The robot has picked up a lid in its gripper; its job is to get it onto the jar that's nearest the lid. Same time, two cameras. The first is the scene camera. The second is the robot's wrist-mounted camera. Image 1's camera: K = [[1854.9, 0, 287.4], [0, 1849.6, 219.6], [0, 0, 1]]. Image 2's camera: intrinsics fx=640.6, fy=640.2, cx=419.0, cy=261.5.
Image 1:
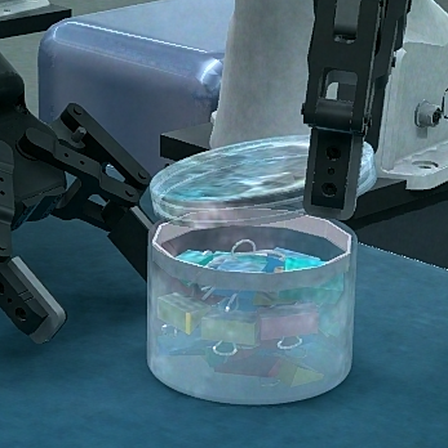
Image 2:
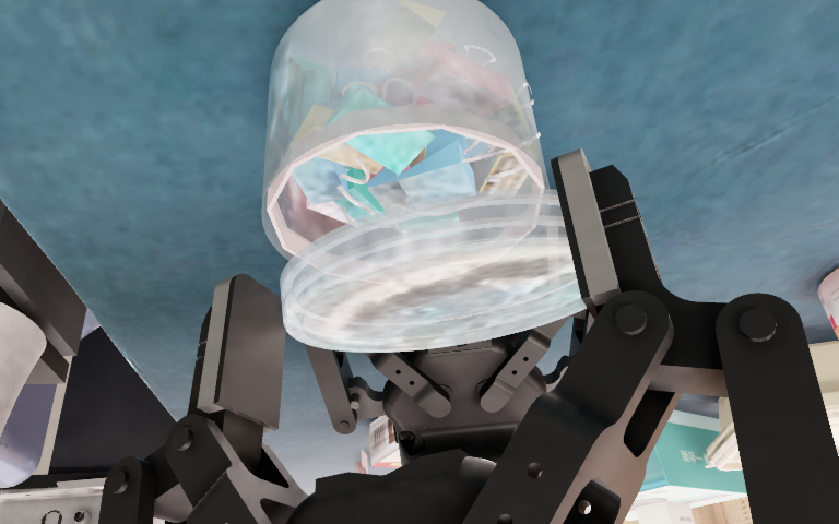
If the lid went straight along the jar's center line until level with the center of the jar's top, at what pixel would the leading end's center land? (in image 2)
(443, 190)
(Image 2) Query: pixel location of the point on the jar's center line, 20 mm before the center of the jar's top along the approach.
(411, 269)
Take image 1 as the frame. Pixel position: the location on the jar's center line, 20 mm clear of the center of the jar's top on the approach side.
(254, 197)
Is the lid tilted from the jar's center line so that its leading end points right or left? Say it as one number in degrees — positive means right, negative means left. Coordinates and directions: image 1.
+11
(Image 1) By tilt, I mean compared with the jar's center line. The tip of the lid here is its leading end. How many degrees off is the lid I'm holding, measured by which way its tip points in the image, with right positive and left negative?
11°
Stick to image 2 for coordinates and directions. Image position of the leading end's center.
(452, 268)
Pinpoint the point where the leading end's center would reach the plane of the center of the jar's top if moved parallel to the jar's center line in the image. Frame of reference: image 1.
(263, 252)
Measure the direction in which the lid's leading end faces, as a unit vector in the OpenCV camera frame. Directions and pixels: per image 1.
[0.15, 0.95, 0.28]
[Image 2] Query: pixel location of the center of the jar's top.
(407, 219)
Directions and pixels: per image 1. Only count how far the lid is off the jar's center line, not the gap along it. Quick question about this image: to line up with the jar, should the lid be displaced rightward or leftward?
It should be displaced leftward.
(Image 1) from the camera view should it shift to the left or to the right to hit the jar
to the left
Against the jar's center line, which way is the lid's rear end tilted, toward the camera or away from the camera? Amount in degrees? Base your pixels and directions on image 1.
2° away
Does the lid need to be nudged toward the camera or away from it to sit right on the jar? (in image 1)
Away from it
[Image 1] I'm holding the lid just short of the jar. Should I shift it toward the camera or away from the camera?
I should shift it away from the camera.
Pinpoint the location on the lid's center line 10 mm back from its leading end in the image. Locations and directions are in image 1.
(261, 170)
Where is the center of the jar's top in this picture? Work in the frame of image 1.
(252, 238)
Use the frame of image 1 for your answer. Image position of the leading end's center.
(265, 192)
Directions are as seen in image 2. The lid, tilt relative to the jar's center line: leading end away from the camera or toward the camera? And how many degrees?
10° toward
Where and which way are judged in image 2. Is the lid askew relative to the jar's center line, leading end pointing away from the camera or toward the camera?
Toward
